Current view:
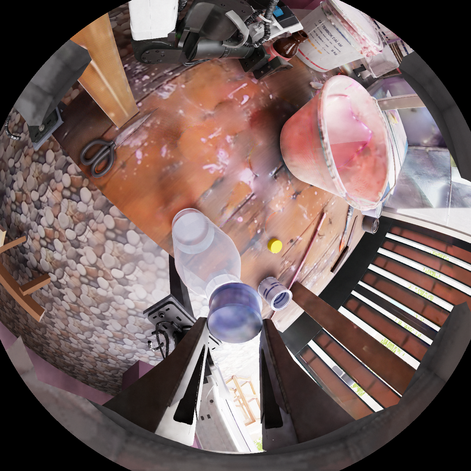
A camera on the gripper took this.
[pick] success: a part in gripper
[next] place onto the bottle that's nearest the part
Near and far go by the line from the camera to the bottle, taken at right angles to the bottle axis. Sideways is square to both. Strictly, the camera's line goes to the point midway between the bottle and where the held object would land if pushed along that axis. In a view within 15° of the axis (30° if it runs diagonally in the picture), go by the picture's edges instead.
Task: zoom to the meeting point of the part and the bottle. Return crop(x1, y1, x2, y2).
crop(190, 260, 290, 360)
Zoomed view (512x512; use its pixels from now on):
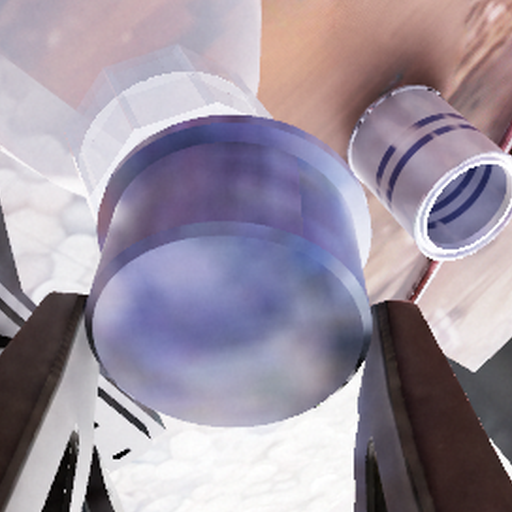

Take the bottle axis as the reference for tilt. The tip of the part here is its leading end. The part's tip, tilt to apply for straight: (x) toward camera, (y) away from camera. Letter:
x

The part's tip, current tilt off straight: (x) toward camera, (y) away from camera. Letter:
y

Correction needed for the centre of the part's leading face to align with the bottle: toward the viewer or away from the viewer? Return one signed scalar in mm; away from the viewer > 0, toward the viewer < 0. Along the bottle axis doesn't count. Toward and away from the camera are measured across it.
-2

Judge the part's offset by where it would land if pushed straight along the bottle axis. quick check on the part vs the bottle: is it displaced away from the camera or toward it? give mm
away from the camera, 2 mm

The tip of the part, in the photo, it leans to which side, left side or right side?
right

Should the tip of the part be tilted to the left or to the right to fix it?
The tip should be tilted to the left.
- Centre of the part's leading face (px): (233, 231)
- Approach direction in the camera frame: [-0.35, -0.27, 0.90]
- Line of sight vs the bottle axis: 40°
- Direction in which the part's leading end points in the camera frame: [0.03, -0.23, 0.97]
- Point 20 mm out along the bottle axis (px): (254, 296)
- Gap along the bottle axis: 7 mm
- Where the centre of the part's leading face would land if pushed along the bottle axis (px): (213, 197)
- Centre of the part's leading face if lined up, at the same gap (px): (215, 230)
